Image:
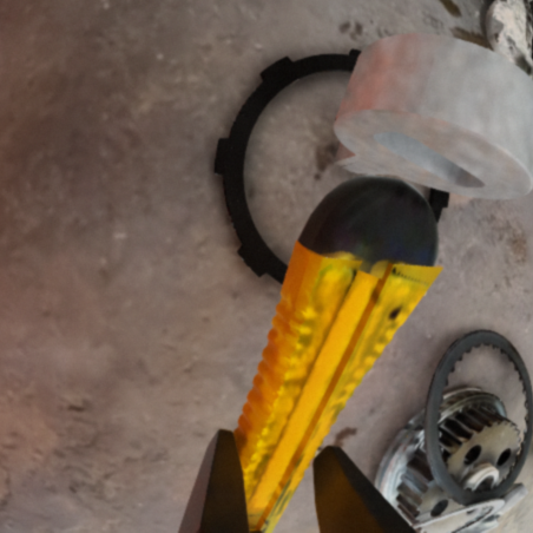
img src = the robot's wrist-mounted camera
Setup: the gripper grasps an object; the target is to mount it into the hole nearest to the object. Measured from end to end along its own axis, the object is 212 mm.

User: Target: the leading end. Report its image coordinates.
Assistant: (405, 184)
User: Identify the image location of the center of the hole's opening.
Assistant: (431, 162)
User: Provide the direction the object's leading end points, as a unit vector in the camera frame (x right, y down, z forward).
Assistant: [0.41, -0.91, -0.02]
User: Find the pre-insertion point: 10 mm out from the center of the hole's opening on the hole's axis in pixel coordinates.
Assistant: (423, 190)
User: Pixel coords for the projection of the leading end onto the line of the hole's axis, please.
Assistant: (418, 206)
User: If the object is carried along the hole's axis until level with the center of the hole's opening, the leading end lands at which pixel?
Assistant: (421, 131)
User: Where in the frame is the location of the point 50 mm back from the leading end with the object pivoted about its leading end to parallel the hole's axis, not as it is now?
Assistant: (344, 365)
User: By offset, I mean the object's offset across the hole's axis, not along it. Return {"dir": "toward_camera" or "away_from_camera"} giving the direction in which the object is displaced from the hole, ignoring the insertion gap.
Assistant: {"dir": "toward_camera"}
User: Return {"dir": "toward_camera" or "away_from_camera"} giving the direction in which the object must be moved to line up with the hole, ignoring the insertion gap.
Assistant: {"dir": "away_from_camera"}
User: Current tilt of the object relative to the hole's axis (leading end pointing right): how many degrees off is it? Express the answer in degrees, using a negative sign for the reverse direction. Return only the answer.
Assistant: +6
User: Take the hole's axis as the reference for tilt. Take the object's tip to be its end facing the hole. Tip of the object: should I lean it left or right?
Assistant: Left.
